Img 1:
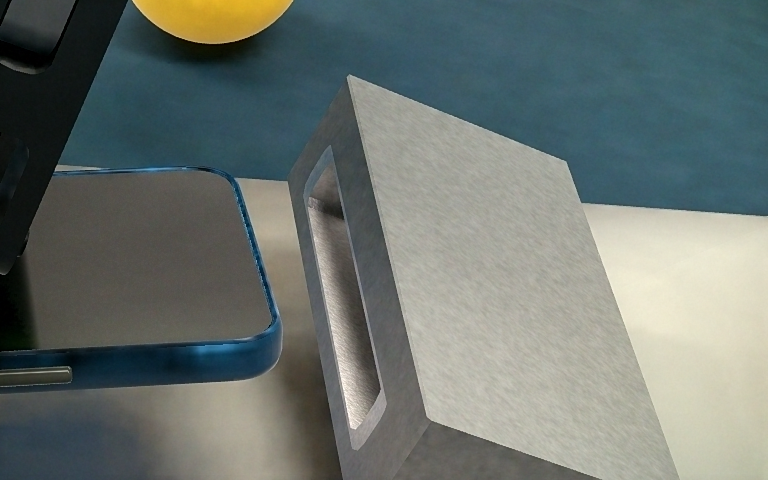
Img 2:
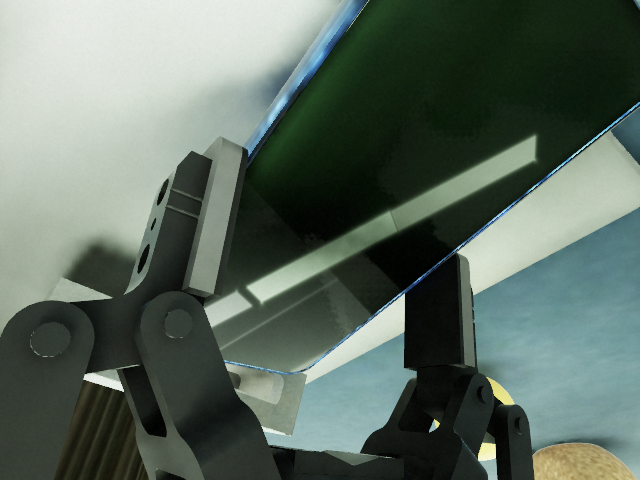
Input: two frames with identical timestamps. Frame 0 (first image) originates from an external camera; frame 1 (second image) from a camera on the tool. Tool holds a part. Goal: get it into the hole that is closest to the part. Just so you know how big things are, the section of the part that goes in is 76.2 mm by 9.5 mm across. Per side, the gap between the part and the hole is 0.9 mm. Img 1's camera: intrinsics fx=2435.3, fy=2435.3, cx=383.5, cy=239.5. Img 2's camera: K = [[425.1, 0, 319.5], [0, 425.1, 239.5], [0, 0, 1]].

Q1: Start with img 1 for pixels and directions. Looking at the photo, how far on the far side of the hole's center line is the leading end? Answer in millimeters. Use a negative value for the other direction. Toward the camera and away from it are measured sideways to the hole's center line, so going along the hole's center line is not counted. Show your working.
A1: Img 1: leading end at x=260, y=263, hole at x=341, y=289
Img 2: leading end at x=219, y=353, hole at x=194, y=359
Let g be the gap along the axis, d the offset away from img 1's camera, and s the offset downward in img 1
s ≈ 0.7 mm
In img 1 it looks 16.4 mm out along the axis: 0.93 g + 0.37 d = 16.4
In img 2 it looks 9.4 mm out along the axis: 0.34 g + 0.94 d - 0.09 s = 9.4
Solving: g = 15.9 mm, d = 4.3 mm
Answer: 4.3
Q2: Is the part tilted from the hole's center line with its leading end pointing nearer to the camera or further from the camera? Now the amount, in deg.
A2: Nearer, 11 deg
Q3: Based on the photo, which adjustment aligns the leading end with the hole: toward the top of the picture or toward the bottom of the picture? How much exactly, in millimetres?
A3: Up, 0.7 mm
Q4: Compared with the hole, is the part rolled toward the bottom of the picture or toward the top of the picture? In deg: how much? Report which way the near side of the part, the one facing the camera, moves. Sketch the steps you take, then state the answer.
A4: Across its leading end, its midline runs from x=260, y=284 to x=261, y=243
Matched to the hole, that would run from x=259, y=282 to x=261, y=245
So it's rolled about 9° toward the top of the picture
Answer: Up, 9 deg
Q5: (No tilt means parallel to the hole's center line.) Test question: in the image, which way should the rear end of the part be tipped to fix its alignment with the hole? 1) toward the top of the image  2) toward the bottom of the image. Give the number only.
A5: 1
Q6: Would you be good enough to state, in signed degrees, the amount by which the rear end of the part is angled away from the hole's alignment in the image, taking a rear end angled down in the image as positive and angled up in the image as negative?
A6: +22°
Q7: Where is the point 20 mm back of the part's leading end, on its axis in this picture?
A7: x=158, y=268
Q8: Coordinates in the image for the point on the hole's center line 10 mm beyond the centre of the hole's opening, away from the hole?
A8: x=296, y=272
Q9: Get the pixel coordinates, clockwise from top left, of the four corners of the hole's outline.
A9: x=331, y=158, x=381, y=392, x=352, y=436, x=306, y=199
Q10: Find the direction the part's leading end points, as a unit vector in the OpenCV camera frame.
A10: [0.98, -0.05, 0.19]
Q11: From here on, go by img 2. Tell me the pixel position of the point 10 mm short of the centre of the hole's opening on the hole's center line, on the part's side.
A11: x=203, y=358
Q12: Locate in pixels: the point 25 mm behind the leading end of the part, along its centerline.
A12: x=251, y=320
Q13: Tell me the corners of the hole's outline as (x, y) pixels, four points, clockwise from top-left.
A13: x=107, y=310, x=275, y=375, x=268, y=400, x=93, y=339
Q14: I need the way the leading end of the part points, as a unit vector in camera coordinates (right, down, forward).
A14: [-0.59, 0.61, 0.53]
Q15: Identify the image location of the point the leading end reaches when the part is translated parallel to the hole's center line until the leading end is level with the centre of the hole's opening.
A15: x=204, y=355
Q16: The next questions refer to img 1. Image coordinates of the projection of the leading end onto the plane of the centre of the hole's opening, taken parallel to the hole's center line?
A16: x=332, y=289
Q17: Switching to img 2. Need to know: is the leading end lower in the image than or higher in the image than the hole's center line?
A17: Higher
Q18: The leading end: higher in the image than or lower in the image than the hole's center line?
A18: Higher
